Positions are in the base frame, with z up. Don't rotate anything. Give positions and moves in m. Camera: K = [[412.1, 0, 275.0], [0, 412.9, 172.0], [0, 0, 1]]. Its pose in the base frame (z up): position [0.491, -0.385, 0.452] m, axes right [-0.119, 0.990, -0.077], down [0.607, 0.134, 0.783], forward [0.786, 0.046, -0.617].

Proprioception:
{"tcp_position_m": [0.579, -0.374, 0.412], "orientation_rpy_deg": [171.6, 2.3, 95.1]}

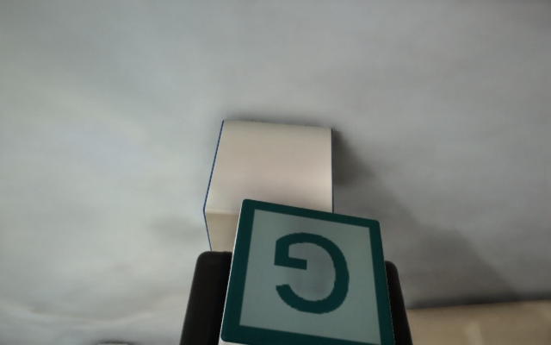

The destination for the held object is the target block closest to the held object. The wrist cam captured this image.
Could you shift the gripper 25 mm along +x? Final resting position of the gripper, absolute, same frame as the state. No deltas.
[0.604, -0.374, 0.412]

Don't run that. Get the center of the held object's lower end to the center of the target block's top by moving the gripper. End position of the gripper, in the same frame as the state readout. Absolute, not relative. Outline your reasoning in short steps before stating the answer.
Now at [0.579, -0.374, 0.412]
Move by [0.007, -0.007, -0.002]
x: 0.579 + 0.007 = 0.586
y: -0.374 - 0.007 = -0.381
z: 0.412 - 0.002 = 0.410
Answer: [0.586, -0.381, 0.410]
